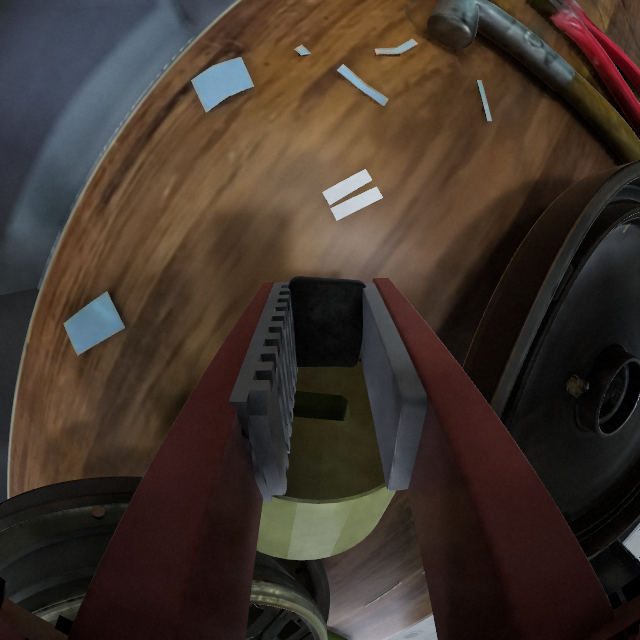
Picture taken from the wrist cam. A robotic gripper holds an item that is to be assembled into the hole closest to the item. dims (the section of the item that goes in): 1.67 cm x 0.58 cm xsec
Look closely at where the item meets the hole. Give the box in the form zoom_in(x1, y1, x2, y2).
zoom_in(180, 260, 400, 480)
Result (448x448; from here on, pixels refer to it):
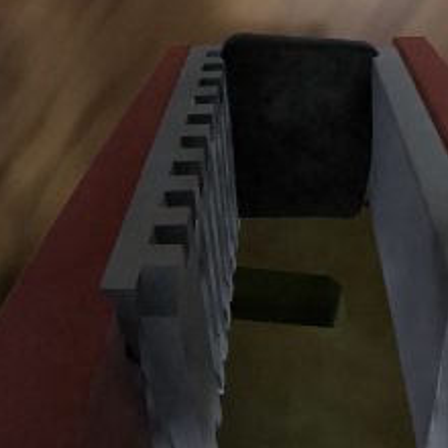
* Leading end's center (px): (295, 214)
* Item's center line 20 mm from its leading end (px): (304, 52)
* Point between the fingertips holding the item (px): (300, 122)
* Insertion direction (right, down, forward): [-0.14, 0.90, 0.42]
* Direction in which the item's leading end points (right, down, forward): [-0.04, 0.90, 0.43]

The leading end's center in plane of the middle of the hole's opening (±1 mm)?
No
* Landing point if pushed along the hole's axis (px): (279, 302)
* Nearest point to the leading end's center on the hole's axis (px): (277, 206)

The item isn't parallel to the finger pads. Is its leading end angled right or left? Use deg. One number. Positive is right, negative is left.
-5

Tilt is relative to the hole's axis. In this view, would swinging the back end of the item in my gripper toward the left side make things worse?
Yes

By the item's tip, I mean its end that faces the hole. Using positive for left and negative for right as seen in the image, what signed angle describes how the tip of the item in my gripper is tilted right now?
-6°

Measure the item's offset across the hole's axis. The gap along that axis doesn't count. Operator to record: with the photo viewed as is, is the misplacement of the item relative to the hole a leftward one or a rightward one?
Rightward

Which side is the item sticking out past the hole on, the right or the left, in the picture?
right
